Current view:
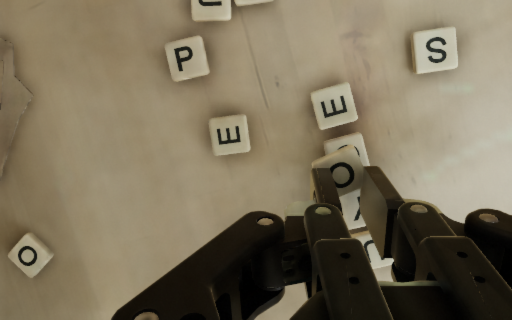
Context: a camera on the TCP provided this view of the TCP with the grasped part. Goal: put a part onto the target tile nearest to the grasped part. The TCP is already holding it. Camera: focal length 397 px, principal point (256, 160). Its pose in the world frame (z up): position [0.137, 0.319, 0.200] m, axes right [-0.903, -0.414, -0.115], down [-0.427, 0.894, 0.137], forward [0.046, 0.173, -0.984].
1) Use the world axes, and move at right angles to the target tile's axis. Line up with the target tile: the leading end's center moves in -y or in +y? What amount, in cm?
-y, 0.5 cm
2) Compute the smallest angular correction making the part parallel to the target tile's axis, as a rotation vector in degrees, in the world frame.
[10, 13, 0]
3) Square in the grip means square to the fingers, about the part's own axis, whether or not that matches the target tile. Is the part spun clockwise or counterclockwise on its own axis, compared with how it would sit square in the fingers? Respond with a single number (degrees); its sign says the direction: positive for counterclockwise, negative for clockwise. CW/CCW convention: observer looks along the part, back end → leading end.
25
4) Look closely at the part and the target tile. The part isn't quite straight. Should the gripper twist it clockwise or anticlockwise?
clockwise
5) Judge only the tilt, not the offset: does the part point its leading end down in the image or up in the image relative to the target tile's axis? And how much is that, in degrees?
Up, 14 deg
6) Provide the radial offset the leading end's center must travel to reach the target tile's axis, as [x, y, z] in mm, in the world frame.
[-3.8, -5.4, 0.0]
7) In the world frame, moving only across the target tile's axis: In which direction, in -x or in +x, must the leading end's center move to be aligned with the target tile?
-x
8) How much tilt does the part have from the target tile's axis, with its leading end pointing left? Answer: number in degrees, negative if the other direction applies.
7
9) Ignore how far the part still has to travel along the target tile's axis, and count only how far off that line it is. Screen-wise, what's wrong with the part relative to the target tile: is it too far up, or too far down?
It's too far down on the screen.
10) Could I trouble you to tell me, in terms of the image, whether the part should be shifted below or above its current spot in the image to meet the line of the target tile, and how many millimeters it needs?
Above, 3 mm
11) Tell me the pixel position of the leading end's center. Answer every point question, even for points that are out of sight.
(339, 171)
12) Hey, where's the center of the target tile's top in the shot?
(346, 156)
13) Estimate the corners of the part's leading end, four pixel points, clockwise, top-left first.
(310, 162), (352, 142), (368, 179), (327, 197)
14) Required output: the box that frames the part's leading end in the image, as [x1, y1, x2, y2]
[310, 142, 368, 197]
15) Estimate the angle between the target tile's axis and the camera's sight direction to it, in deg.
10 deg
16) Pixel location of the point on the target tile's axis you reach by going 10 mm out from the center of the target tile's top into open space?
(349, 158)
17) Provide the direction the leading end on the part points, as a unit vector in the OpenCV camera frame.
[-0.02, -0.38, 0.93]
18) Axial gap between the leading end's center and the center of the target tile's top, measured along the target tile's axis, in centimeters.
Unclear from nearly end-on: about 0.8 to 2.9 cm. A side view would settle it.
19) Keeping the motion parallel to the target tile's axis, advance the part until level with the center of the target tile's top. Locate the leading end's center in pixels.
(334, 162)
